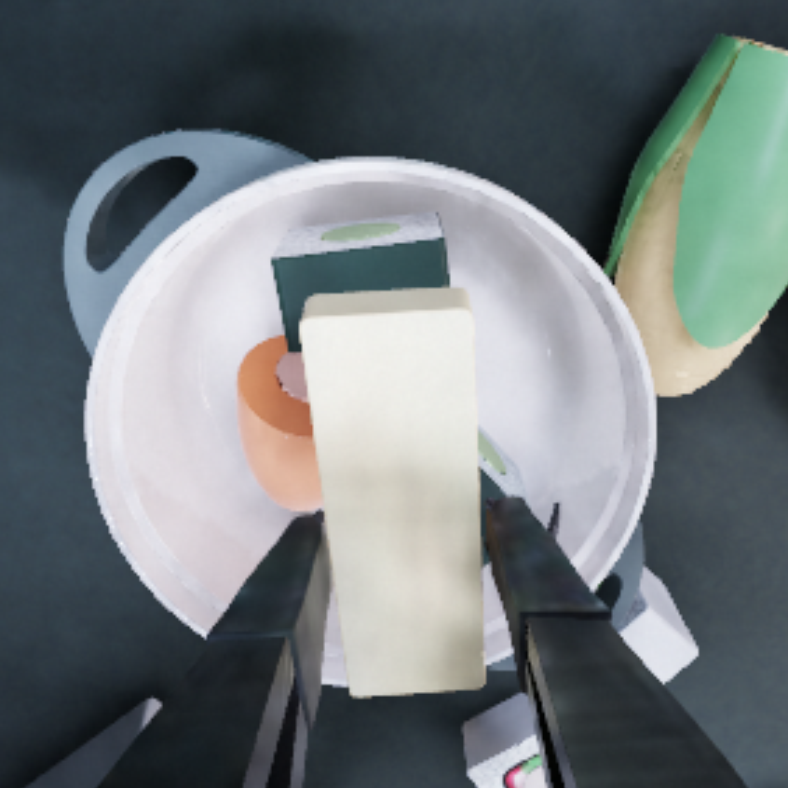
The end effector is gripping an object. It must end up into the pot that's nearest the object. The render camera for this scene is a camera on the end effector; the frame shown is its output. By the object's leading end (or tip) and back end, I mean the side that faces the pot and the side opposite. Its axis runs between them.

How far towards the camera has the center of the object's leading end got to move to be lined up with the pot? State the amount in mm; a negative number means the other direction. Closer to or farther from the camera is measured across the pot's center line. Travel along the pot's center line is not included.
-4.7

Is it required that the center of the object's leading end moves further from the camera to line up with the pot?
Yes

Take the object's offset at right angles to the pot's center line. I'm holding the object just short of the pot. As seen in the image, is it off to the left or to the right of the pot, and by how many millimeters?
To the right, 4.9 mm

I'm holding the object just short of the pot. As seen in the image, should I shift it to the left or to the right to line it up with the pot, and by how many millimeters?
To the left, 4.9 mm

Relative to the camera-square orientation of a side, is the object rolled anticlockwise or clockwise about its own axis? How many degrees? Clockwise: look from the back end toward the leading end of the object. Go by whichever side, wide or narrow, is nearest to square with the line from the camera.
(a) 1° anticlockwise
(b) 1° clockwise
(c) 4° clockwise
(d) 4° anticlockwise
d

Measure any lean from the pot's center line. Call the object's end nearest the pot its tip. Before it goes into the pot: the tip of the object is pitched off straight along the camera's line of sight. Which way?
Toward the lens

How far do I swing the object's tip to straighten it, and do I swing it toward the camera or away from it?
7°, away from the camera
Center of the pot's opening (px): [377, 455]
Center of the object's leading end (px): [403, 494]
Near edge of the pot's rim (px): [376, 169]
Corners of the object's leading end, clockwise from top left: [304, 294], [469, 285], [481, 652], [351, 660]
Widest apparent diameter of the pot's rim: 555 px
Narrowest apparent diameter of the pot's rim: 508 px
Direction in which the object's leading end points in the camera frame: [-0.05, -0.48, 0.88]
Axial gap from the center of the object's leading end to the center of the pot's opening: 28.2 mm
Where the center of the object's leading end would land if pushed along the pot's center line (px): [401, 433]
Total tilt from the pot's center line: 7°
